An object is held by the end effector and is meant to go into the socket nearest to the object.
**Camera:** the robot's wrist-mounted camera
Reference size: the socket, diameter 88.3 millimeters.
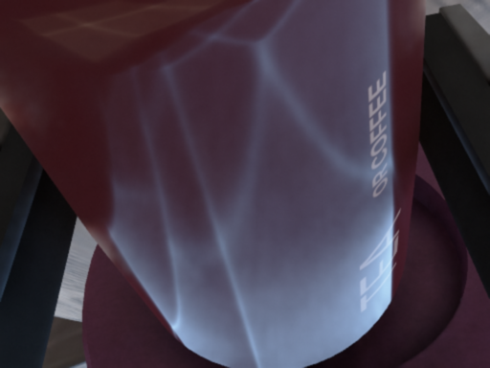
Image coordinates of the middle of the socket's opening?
[323, 245]

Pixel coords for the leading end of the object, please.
[266, 228]

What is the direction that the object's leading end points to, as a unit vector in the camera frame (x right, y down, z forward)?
[0.15, 0.47, 0.87]

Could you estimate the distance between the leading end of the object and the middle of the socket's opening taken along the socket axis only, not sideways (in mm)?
16.5

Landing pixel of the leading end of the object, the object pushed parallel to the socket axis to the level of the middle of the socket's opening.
[274, 257]

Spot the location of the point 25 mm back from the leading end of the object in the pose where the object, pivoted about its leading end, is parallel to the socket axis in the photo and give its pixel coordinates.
[251, 175]

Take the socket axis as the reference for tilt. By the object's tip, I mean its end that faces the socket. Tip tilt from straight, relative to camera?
12.3° away from the camera.

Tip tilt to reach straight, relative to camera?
12.3° toward the camera.

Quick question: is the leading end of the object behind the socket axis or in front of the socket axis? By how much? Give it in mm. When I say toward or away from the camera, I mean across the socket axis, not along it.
0.8 mm in front

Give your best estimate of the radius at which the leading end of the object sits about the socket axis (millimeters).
16.9
